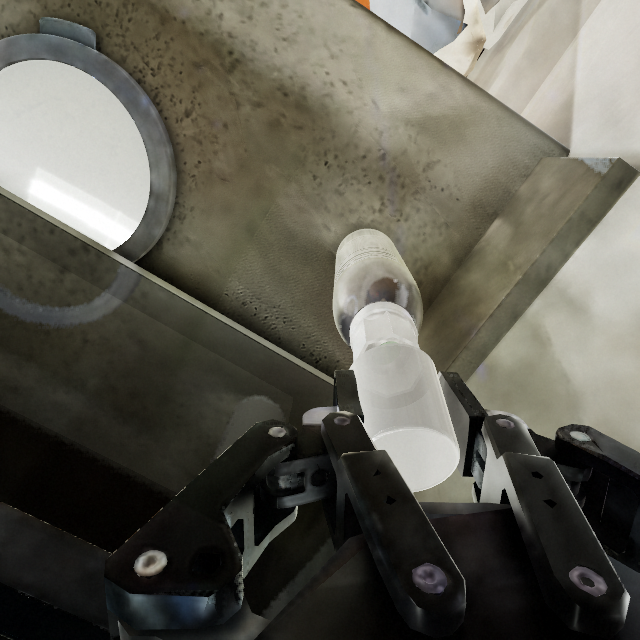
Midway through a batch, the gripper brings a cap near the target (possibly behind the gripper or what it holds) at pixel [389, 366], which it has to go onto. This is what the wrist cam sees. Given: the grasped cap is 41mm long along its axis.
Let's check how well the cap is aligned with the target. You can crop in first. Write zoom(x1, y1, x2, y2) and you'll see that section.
zoom(270, 300, 460, 490)
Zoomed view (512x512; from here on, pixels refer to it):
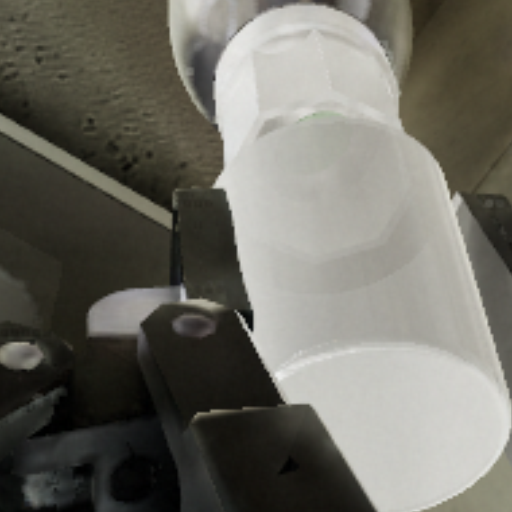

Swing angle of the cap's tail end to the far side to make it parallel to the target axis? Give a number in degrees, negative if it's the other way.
-13

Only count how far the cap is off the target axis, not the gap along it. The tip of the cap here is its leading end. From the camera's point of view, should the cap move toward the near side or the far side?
Toward the near side.
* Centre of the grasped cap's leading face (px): [327, 213]
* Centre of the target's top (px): [322, 179]
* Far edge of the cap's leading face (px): [345, 296]
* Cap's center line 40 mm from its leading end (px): [373, 432]
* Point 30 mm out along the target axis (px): [345, 282]
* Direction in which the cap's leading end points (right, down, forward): [0.00, -0.55, 0.83]
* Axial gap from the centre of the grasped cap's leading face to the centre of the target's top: 8 mm
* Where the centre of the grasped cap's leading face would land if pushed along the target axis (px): [321, 189]
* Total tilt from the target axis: 13°
